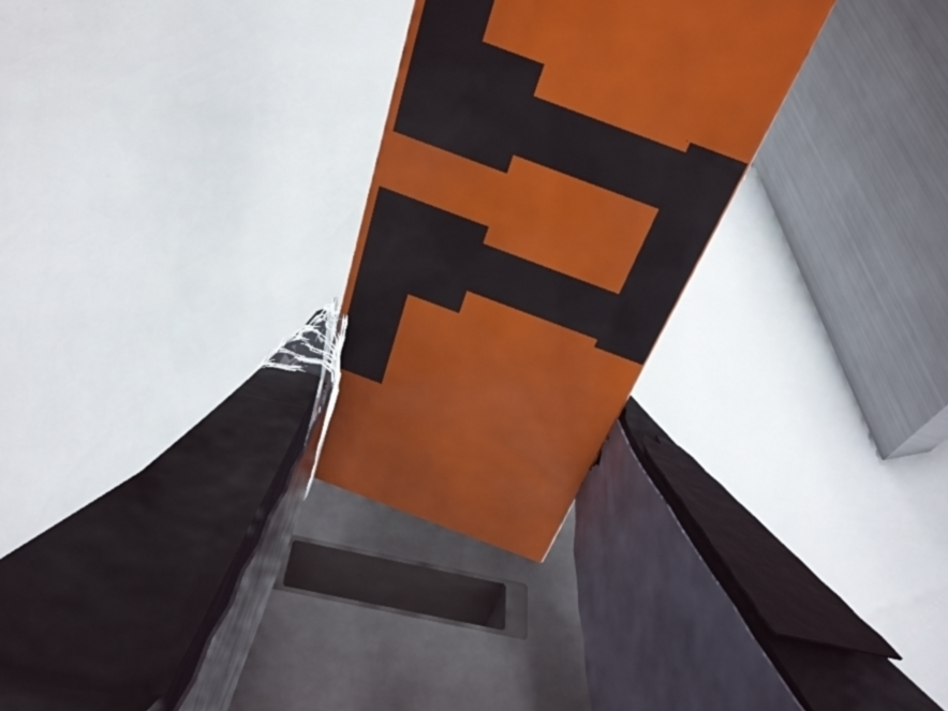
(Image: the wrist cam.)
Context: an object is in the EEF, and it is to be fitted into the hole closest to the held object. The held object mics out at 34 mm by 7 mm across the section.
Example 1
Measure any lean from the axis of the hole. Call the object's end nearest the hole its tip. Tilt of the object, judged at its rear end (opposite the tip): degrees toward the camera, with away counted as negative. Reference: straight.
-5°
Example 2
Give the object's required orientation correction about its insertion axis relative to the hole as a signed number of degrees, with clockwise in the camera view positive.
-11°
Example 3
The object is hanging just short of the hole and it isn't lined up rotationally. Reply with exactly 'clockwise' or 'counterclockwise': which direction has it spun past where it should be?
clockwise
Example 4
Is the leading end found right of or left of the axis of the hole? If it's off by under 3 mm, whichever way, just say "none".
none
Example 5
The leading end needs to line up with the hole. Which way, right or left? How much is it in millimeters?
right, 0.4 mm
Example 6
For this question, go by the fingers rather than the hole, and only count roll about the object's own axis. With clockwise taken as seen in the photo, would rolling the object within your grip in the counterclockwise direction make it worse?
No
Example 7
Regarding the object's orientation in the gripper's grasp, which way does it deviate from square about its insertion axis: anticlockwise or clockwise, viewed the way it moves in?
Clockwise
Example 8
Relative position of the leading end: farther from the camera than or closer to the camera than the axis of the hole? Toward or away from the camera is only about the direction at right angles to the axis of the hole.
closer
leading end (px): [427, 502]
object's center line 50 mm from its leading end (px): [553, 166]
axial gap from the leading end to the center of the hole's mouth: 27.6 mm
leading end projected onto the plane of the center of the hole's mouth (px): [385, 612]
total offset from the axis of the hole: 5.8 mm
